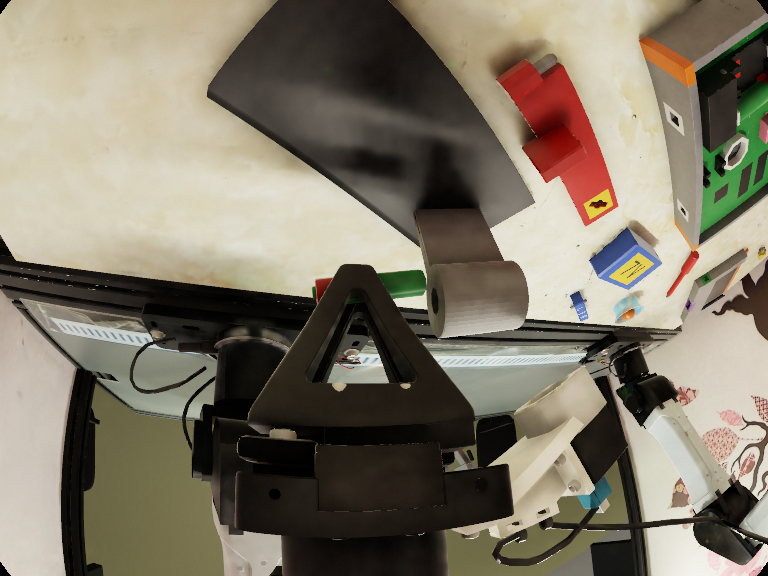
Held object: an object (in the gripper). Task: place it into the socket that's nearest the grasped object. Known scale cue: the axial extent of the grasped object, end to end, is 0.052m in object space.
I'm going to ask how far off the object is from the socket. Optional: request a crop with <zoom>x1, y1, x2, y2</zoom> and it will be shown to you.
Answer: <zoom>340, 220, 470, 350</zoom>
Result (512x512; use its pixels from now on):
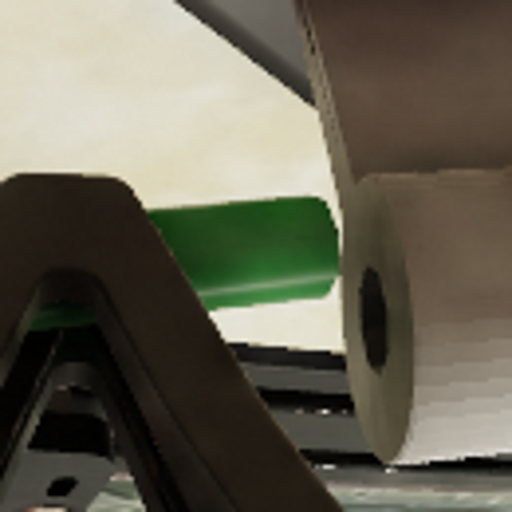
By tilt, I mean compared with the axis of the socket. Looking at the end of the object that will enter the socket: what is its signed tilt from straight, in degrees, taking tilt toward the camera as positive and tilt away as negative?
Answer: -8°
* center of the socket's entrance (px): [373, 320]
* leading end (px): [323, 245]
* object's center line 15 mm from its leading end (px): [204, 257]
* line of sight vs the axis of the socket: 76°
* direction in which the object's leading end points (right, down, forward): [0.97, -0.10, 0.24]
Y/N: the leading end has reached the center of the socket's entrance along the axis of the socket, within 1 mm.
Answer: no
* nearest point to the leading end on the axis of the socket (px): [329, 324]
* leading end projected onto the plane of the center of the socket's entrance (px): [367, 242]
